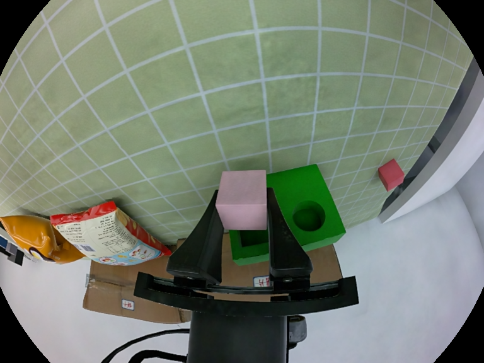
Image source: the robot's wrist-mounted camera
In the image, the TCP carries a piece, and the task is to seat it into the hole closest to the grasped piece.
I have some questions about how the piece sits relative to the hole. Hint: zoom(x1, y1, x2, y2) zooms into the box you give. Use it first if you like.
zoom(190, 170, 300, 280)
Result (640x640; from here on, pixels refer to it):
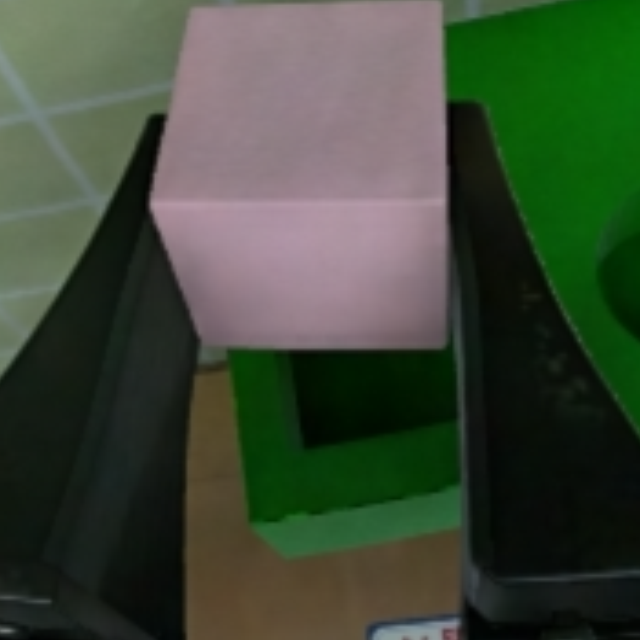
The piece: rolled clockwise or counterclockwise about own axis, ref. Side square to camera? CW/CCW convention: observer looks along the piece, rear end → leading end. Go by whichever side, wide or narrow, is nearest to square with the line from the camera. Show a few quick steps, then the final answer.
Across its leading end, its midline runs from (216, 249) to (446, 248)
Square to the camera, that would run from (215, 267) to (444, 230)
So it's rolled about 11° clockwise
So: Clockwise
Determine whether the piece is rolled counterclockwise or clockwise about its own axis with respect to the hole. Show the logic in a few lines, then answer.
Across its leading end, its midline runs from (216, 249) to (446, 248)
Matched to the hole, that would run from (215, 267) to (444, 230)
So it's rolled about 11° clockwise
So: Clockwise
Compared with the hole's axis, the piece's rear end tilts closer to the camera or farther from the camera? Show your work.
If it were straight, the piece would be seen about 27° from end-on
It's seen about 35° from end-on
Its rear end leans 35 - 27 = 8° farther from the camera, so its leading end points closer to the camera
So: Farther
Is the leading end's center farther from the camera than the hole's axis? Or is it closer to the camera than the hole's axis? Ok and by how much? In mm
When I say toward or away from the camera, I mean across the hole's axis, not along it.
Farther, 3.2 mm
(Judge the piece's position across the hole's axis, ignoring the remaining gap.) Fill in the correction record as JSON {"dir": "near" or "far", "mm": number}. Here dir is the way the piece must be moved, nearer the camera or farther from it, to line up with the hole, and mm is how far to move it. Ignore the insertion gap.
{"dir": "near", "mm": 3.2}
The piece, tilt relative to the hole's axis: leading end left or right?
Left
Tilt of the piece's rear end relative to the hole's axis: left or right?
Right
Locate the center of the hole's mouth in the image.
(375, 337)
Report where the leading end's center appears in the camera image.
(330, 249)
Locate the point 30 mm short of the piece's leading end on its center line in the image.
(308, 117)
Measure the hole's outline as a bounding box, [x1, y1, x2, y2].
[262, 227, 497, 453]
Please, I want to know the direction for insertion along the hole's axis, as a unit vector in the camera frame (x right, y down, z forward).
[0.16, 0.57, 0.80]
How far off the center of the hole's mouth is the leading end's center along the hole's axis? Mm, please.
31.9 mm
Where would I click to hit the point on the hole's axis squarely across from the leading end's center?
(353, 262)
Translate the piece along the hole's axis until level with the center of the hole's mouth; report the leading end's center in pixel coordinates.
(355, 325)
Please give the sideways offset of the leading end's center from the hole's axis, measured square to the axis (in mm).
4.2 mm
